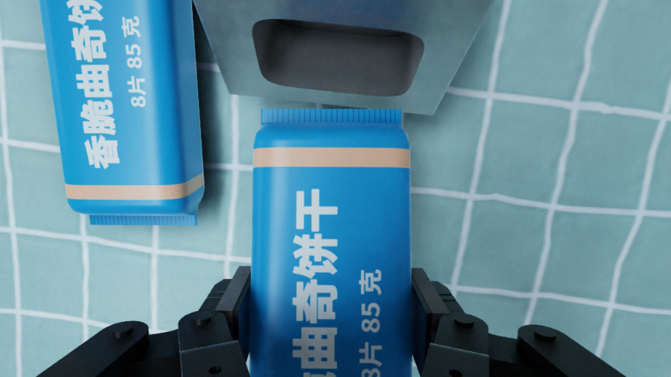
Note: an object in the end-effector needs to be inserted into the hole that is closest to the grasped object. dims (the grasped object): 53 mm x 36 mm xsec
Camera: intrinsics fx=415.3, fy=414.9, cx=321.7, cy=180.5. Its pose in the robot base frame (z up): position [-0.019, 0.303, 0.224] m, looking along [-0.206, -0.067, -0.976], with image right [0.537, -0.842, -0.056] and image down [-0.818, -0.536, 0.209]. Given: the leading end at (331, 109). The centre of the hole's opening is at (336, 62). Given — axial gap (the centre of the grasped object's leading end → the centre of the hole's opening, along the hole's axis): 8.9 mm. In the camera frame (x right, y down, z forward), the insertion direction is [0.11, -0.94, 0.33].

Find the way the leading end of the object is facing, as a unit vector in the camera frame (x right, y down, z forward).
[0.01, -1.00, 0.07]

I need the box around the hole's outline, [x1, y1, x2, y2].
[247, 15, 431, 99]

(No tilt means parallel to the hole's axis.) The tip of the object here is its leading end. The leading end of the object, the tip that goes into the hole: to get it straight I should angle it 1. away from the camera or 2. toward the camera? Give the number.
1

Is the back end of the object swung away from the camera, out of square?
Yes

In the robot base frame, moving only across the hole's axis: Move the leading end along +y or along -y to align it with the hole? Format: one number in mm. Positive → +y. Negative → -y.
4

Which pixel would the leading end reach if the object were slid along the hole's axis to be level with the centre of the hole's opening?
(333, 88)

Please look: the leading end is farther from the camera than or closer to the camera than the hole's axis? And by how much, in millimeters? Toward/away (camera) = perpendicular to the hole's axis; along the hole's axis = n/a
16 mm farther

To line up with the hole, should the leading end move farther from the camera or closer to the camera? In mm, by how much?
16 mm closer

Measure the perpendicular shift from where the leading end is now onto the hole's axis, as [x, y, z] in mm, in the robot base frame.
[7.6, 3.5, 13.5]

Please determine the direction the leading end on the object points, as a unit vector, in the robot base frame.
[0.80, 0.53, -0.28]

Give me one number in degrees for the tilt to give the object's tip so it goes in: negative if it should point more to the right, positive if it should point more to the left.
-7°

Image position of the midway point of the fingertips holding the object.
(330, 295)

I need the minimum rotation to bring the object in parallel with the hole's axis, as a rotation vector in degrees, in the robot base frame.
[-10, 12, -5]

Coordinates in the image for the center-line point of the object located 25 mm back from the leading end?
(330, 177)

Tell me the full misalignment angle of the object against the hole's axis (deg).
16
